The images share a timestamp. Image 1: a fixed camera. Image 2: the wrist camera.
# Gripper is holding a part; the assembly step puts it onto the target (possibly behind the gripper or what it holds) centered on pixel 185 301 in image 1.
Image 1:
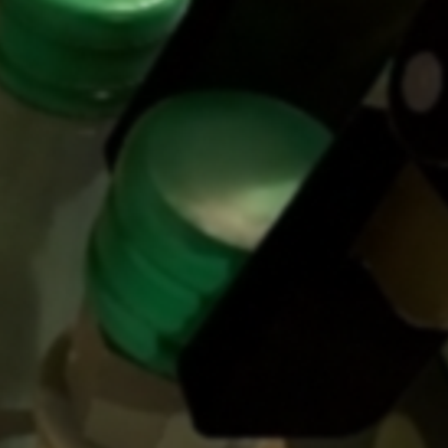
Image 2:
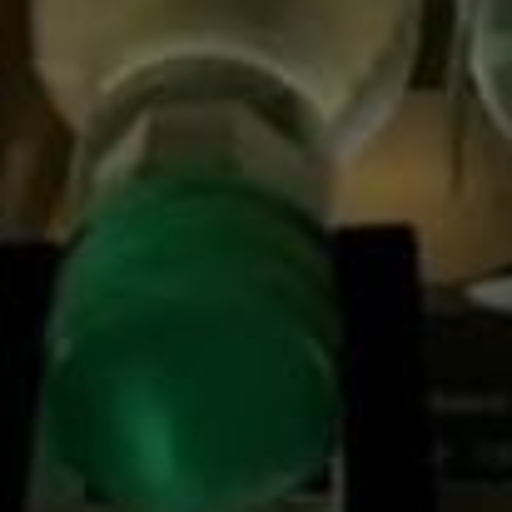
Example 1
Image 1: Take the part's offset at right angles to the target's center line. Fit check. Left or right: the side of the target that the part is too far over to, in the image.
Right
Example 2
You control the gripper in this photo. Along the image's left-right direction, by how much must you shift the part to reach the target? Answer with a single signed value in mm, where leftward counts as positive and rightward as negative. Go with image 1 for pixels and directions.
+1.3 mm
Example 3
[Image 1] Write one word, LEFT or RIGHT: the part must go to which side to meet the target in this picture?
LEFT
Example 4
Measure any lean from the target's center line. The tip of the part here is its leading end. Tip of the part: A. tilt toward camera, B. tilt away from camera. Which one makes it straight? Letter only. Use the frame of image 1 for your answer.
B
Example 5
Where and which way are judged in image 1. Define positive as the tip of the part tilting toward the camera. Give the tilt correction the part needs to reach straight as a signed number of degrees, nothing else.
-2
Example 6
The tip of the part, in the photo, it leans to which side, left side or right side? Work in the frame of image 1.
left
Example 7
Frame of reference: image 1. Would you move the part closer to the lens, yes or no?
Yes
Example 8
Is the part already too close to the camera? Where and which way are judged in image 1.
No
